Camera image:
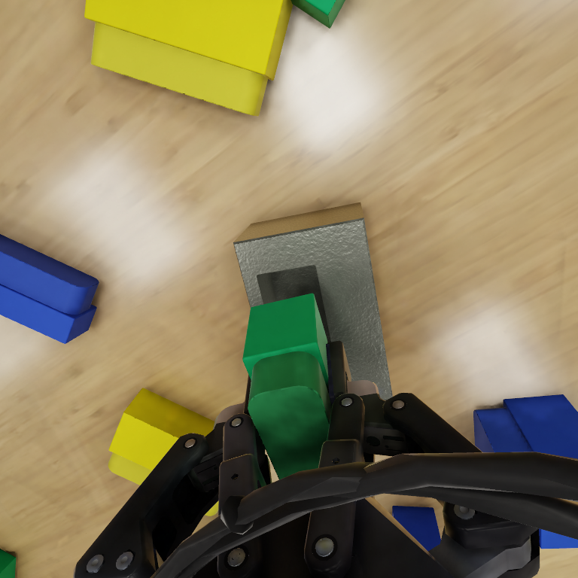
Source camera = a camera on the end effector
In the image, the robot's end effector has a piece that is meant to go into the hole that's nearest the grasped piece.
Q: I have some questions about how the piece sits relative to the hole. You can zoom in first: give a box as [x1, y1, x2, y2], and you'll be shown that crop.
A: [120, 210, 430, 520]
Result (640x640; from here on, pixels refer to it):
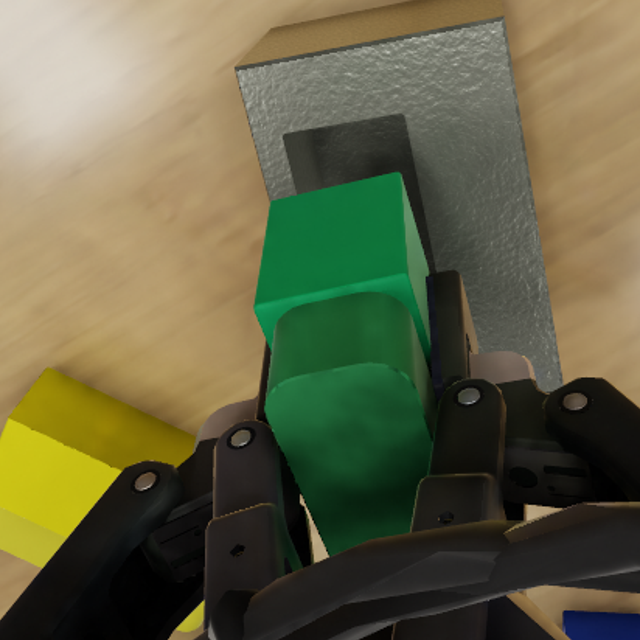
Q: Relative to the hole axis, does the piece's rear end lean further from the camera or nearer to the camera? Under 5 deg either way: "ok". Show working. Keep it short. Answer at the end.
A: Leading end at (369, 291)
50 mm back along its center line: (371, 450)
If it were straight, that would be at (344, 414)
The difference has a component of 32.5 px further from the camera
At about 4.21 px/mm, that's 32.5 / 4.21 = 7.7 mm
Its rear end leans asin(7.7 / 50) = 9° that way, so its leading end points nearer to the camera
=> Further
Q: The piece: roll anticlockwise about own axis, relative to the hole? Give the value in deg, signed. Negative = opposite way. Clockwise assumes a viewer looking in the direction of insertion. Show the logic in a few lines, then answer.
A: Across its leading end, its midline runs from (308, 304) to (431, 277)
Matched to the hole, that would run from (307, 301) to (431, 280)
So it's rolled about 3° anticlockwise
=> 3
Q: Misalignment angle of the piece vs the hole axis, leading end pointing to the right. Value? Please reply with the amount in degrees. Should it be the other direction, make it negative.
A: -8
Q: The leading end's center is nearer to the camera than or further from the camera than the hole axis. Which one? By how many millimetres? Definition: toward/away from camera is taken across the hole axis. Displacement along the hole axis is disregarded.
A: 2.9 mm further
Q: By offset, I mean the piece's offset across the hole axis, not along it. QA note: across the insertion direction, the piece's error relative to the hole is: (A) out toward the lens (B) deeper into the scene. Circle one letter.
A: B
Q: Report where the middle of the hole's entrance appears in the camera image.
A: (367, 235)
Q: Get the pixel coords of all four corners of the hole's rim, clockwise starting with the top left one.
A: (281, 133), (404, 112), (448, 331), (334, 346)
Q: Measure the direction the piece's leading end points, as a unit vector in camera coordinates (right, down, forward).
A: [0.01, -0.51, 0.86]
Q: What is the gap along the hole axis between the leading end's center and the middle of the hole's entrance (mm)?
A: 24.4
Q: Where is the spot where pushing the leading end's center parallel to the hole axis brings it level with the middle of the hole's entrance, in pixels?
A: (377, 248)
